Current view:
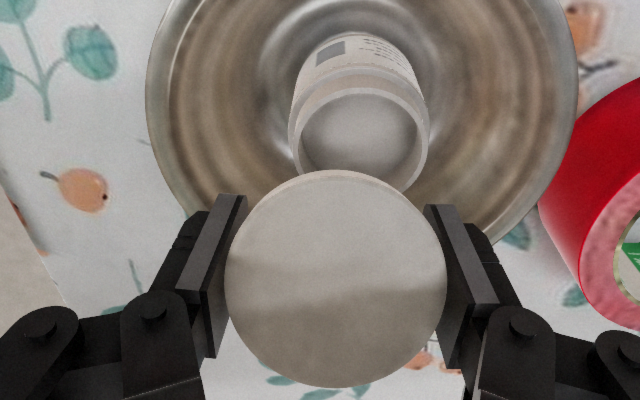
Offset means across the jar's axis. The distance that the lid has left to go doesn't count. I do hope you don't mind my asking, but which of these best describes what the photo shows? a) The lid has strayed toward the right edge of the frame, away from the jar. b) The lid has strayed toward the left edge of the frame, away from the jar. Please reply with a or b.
b
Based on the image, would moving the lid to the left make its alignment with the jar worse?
Yes
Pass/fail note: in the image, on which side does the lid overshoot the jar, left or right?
Left
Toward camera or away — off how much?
9.1 mm away from the camera.
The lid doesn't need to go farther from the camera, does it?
No, it doesn't.
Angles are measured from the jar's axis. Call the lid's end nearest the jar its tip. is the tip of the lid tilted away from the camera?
yes
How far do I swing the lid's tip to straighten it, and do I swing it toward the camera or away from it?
24°, toward the camera
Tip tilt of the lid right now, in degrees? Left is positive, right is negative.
+3°
